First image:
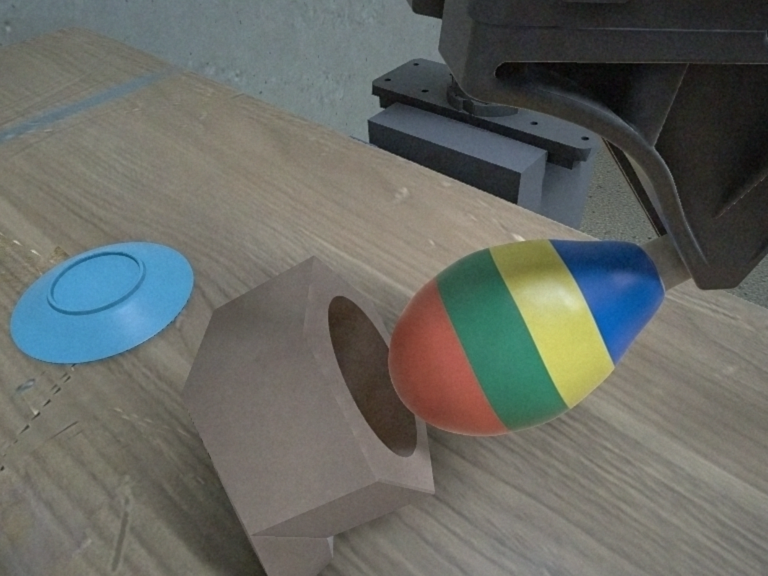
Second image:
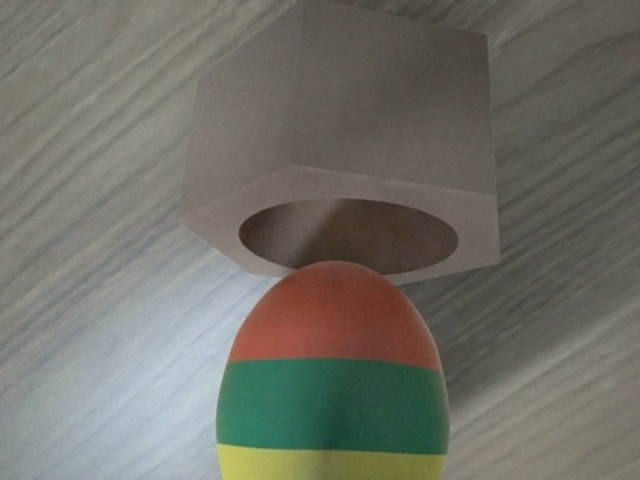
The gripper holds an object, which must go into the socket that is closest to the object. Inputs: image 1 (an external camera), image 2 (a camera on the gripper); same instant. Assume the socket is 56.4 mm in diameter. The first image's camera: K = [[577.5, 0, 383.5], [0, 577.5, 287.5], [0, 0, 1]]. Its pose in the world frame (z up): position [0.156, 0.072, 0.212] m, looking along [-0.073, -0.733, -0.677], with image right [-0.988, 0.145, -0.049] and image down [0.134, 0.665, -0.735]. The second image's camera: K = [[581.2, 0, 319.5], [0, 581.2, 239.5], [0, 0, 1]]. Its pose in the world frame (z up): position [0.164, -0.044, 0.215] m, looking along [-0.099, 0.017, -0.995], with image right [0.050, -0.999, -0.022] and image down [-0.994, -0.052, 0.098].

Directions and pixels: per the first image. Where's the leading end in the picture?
(396, 387)
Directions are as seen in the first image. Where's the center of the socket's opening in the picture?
(375, 373)
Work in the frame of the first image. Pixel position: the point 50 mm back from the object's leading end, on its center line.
(536, 321)
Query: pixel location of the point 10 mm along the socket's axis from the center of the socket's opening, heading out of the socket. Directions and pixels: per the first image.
(402, 360)
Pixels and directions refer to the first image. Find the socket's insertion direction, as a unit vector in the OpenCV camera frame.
[-0.86, 0.44, 0.23]
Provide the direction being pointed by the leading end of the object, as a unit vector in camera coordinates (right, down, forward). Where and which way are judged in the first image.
[-0.87, 0.45, 0.22]
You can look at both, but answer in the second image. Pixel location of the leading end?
(337, 264)
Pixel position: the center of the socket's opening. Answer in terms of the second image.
(347, 244)
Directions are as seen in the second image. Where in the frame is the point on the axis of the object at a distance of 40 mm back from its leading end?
(332, 418)
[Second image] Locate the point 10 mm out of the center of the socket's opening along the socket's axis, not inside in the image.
(345, 280)
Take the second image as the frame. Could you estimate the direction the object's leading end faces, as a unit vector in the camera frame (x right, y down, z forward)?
[0.04, -0.94, 0.34]
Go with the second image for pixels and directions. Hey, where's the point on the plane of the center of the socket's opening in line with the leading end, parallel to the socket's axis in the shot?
(337, 254)
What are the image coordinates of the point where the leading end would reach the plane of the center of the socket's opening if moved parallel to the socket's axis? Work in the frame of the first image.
(388, 391)
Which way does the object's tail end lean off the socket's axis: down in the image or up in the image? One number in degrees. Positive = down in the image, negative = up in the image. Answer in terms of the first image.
0
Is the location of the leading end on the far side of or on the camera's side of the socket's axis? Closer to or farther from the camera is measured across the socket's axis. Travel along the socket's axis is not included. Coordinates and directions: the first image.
Far side
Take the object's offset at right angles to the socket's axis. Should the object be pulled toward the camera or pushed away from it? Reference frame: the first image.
pulled
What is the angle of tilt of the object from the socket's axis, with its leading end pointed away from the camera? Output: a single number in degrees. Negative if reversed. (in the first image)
-1
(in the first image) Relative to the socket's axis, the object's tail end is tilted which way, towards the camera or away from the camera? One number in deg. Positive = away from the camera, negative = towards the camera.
1
